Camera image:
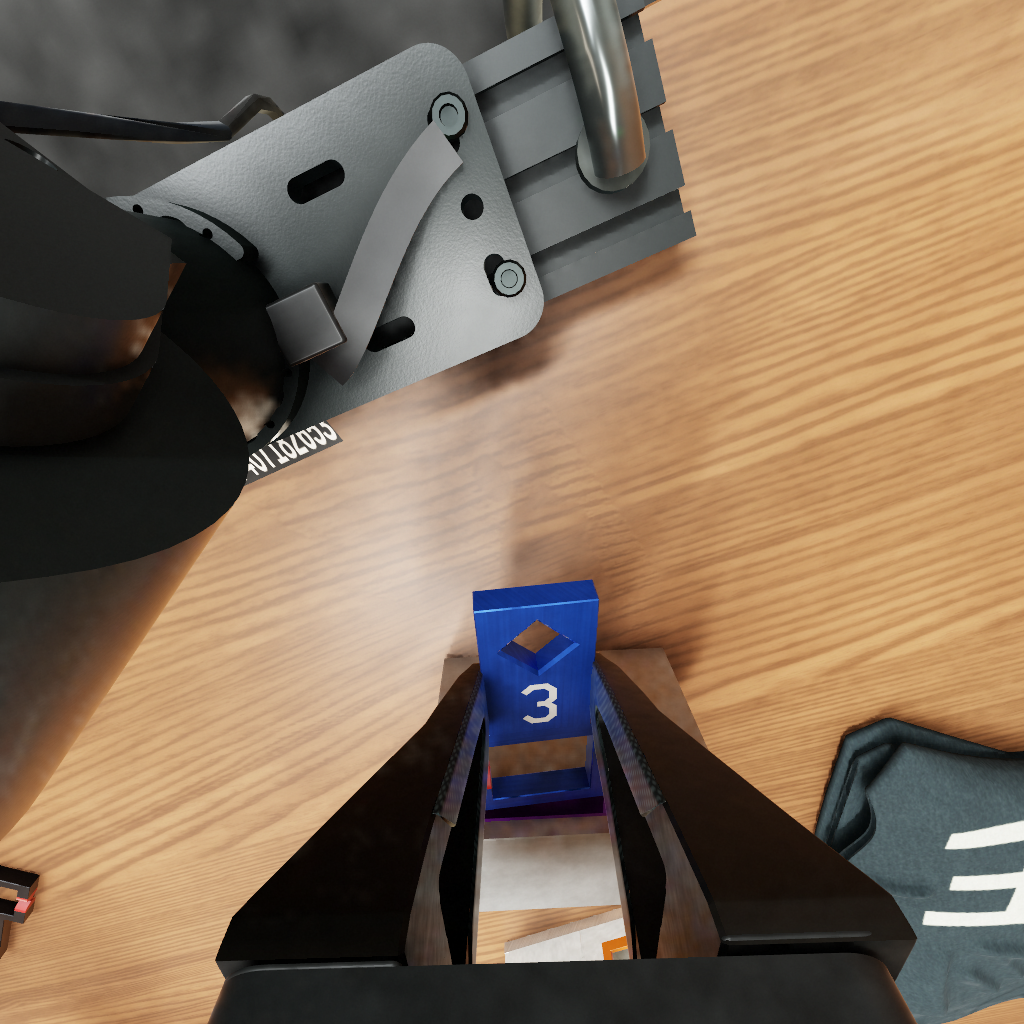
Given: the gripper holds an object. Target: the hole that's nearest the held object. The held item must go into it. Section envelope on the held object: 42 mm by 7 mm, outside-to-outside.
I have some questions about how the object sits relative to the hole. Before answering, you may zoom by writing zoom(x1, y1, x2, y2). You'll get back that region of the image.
zoom(360, 430, 860, 930)
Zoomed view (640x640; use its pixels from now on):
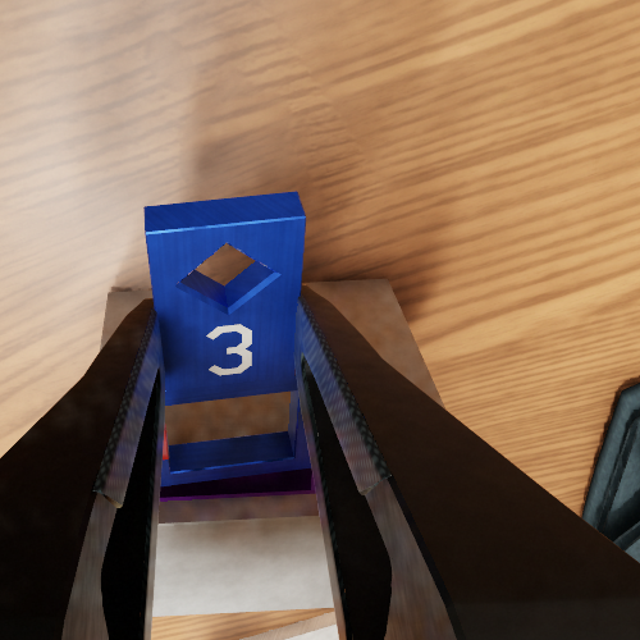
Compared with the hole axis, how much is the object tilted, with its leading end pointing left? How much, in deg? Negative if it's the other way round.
0
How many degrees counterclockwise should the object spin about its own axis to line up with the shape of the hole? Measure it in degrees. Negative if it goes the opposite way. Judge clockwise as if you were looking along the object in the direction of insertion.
-4
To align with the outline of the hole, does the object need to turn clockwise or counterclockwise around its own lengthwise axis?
Clockwise
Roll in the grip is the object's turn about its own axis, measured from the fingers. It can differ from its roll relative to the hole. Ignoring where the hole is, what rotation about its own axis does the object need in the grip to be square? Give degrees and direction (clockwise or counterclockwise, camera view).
5° clockwise
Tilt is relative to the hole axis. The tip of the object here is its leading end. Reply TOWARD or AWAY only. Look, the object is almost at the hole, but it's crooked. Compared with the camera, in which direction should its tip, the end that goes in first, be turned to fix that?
TOWARD
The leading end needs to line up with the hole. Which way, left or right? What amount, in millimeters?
0 mm
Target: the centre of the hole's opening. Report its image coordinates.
(230,479)
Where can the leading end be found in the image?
(230,463)
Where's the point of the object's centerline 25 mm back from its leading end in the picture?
(229,407)
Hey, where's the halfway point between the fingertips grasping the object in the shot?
(227,324)
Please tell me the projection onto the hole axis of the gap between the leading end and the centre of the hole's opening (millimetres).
5
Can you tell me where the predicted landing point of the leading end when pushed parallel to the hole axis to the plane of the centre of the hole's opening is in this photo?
(231,477)
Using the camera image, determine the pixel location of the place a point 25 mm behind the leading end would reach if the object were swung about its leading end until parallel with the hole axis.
(228,391)
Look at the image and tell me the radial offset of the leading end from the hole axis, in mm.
1
